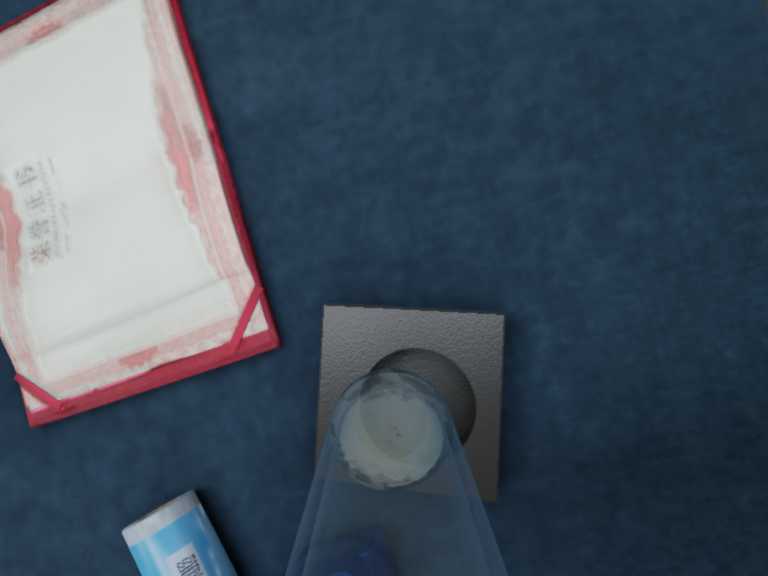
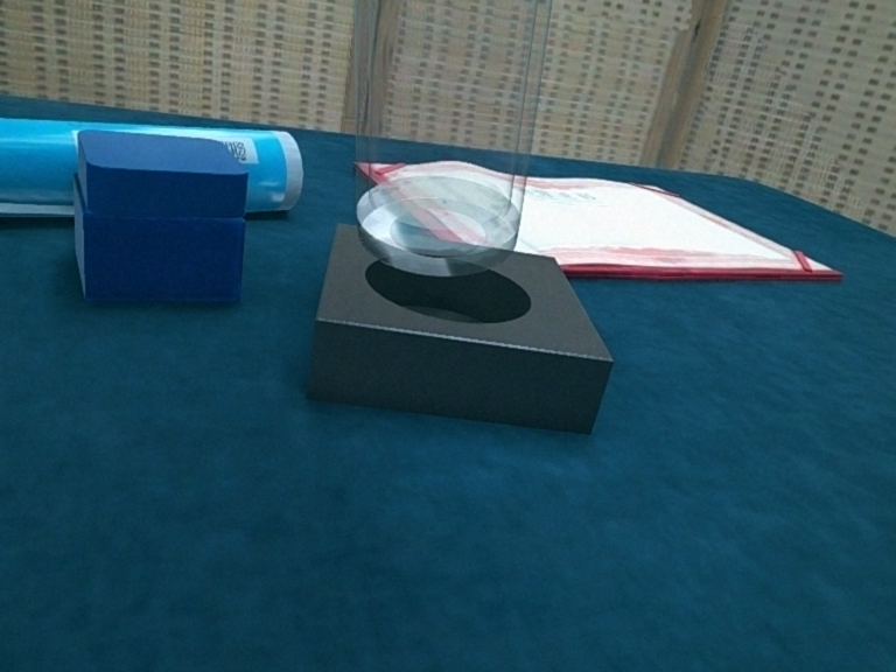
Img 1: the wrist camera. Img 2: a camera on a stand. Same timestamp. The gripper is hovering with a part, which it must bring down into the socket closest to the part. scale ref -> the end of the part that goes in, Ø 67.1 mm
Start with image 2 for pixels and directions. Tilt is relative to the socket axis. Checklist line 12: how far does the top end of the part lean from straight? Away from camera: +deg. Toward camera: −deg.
-13°
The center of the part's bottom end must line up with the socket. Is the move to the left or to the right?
right
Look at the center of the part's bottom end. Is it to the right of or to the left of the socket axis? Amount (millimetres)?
left, 8.9 mm
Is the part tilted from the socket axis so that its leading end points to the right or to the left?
right
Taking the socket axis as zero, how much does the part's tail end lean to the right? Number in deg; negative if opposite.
-6
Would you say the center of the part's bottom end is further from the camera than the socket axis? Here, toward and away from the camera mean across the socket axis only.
yes
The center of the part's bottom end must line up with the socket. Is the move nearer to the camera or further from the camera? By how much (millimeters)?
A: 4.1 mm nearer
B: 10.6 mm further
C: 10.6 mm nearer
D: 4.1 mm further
C
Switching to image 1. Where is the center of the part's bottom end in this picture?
(391, 425)
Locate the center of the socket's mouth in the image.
(416, 406)
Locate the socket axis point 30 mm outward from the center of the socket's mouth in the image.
(408, 419)
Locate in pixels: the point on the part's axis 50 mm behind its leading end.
(393, 469)
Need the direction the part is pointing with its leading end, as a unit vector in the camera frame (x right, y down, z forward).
[0.00, -0.12, 0.99]
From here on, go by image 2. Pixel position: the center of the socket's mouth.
(448, 286)
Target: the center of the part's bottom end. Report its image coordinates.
(437, 233)
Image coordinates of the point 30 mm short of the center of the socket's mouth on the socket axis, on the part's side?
(462, 216)
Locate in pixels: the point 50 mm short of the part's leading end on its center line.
(445, 117)
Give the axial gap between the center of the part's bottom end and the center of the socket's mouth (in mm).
17.8 mm
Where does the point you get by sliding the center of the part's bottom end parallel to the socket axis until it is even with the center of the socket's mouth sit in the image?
(430, 273)
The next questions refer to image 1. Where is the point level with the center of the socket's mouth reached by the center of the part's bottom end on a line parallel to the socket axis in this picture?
(396, 417)
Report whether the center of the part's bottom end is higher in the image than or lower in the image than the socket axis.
lower
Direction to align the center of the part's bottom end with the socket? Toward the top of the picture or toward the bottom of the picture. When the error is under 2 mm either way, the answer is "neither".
up
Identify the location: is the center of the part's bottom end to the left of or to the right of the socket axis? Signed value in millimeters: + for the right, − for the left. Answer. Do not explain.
-12.0
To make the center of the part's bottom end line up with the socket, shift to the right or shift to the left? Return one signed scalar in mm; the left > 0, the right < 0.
-12.0
